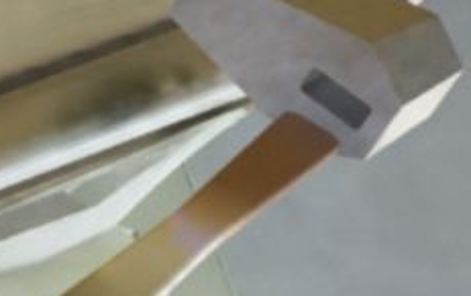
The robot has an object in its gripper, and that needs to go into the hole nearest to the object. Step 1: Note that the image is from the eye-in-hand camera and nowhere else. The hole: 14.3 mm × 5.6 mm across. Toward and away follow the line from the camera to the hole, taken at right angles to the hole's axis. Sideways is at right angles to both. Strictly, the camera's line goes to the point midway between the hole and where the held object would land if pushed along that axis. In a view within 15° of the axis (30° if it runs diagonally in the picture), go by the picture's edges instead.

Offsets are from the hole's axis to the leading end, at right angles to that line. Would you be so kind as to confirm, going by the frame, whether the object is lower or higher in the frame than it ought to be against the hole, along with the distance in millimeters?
Lower, 3.2 mm

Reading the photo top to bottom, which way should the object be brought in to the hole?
Toward the top

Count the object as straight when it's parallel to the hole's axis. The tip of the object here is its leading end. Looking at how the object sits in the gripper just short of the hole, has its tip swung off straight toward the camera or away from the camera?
Its tip has swung 3° away from the camera.

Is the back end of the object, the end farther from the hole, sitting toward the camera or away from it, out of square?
Toward the camera

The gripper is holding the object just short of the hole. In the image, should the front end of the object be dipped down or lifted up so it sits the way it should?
down

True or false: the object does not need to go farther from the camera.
False

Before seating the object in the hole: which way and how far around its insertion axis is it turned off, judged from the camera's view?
counterclockwise 4°

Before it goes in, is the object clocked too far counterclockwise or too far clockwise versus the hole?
counterclockwise
